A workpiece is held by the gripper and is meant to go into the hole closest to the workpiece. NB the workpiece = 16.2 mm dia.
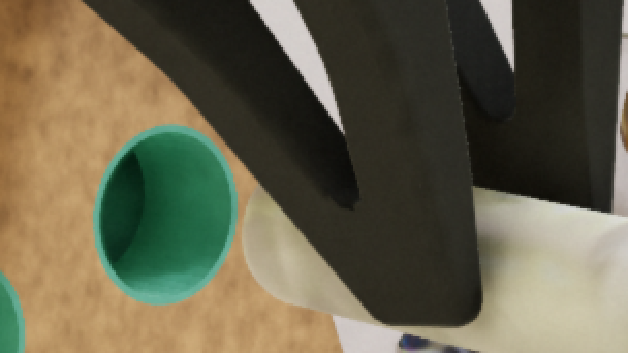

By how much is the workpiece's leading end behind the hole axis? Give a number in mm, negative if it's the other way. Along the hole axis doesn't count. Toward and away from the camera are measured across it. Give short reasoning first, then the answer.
Leading end at [287, 225], hole at [166, 214]
Gap along the axis ≈ 26.8 mm
Pushed straight in, it lands at [138, 199]
Its miss has a component of 30.6 px toward the viewer
Scale that way ≈ 6.92 px/mm
Offset = 30.6 / 6.92 = 4.4 mm
So: -4.4

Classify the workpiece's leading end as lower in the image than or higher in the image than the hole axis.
Higher

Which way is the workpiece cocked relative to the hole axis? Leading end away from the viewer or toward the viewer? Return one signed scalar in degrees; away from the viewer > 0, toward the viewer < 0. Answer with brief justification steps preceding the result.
If it were straight, the workpiece would be seen about 40° from end-on
It's seen about 41° from end-on
Its back end leans 41 - 40 = 1° away from the viewer, so its leading end points toward the viewer
So: -1
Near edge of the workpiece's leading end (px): [236, 216]
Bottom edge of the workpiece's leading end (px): [274, 291]
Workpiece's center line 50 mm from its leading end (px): [615, 300]
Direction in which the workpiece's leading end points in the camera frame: [-0.59, -0.13, 0.80]
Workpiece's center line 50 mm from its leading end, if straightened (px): [614, 281]
